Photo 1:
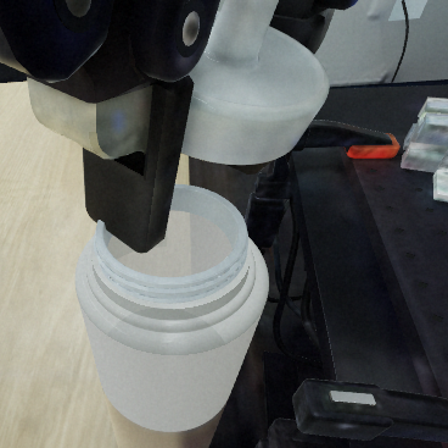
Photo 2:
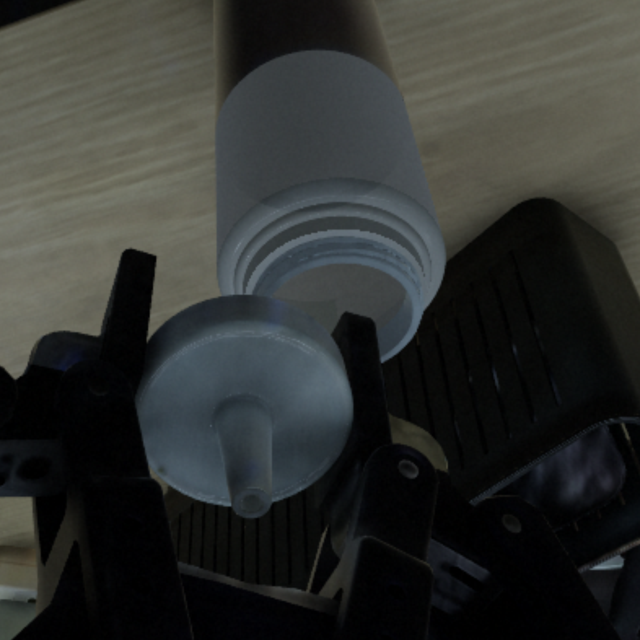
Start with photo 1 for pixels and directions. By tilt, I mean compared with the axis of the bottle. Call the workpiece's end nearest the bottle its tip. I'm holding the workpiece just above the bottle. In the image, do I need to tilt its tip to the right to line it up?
Yes

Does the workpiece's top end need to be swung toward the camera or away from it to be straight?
The top end needs to be swung away from the camera.

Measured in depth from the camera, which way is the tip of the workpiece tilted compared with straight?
Away from the camera

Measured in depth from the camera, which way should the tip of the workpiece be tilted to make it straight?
Toward the camera

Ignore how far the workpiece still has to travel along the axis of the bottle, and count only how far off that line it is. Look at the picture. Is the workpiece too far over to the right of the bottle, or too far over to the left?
right

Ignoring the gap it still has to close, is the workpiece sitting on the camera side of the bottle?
No

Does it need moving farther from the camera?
No.

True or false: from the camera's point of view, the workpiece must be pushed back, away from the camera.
False
